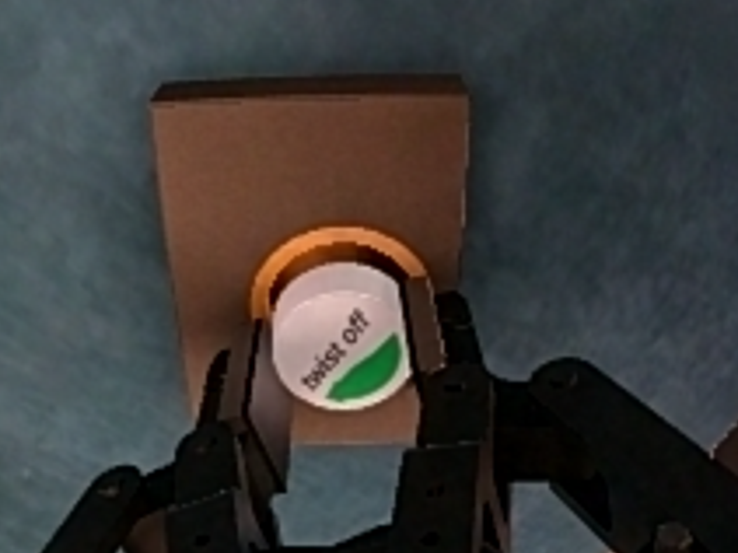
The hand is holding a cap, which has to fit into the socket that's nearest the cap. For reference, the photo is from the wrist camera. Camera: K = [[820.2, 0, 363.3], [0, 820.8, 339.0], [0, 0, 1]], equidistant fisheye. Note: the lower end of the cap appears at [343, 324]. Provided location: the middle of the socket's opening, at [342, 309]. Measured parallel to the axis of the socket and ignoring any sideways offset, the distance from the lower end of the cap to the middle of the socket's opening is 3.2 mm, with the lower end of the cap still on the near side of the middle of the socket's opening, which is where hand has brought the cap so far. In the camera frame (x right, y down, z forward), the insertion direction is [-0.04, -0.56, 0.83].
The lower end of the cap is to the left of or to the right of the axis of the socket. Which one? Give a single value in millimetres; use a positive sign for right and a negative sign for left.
0.1
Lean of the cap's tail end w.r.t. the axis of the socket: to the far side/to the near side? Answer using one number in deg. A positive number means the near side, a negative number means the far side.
0
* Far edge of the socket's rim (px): [344, 371]
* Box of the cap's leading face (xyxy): [273, 262, 413, 380]
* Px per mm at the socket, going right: 4.2
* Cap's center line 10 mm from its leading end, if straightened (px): [344, 348]
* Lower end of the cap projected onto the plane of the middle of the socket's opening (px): [343, 317]
